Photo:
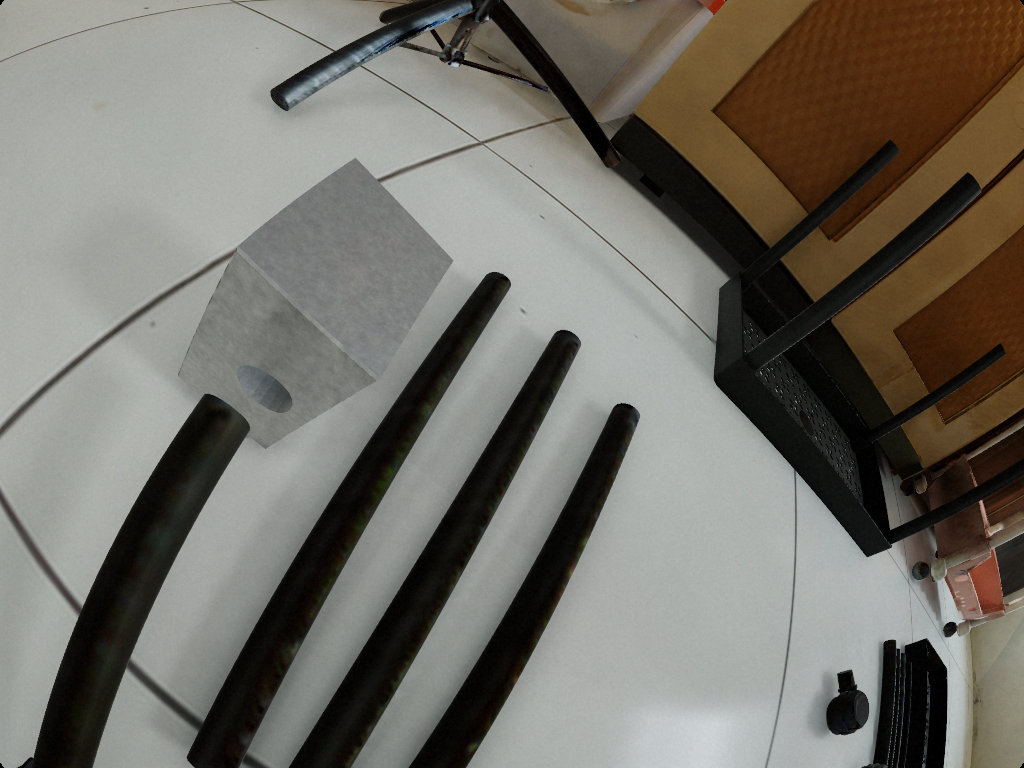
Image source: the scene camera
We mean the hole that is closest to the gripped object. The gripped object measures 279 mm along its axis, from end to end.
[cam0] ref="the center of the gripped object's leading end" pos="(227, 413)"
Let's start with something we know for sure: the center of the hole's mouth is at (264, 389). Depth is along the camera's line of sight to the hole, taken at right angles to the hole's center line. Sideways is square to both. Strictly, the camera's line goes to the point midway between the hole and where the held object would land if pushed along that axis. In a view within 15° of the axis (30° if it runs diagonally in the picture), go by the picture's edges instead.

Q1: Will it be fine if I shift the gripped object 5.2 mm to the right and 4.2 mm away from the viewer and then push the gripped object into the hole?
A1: Not yet. Swing the gripped object's tail end 5 degrees toward the viewer, pivoting on its leading end. Then make that move, and guide it straight in.
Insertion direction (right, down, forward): [0.23, -0.72, 0.66]
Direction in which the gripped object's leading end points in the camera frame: [0.29, -0.75, 0.60]
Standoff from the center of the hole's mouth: 15.7 mm
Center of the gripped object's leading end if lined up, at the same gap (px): (238, 427)
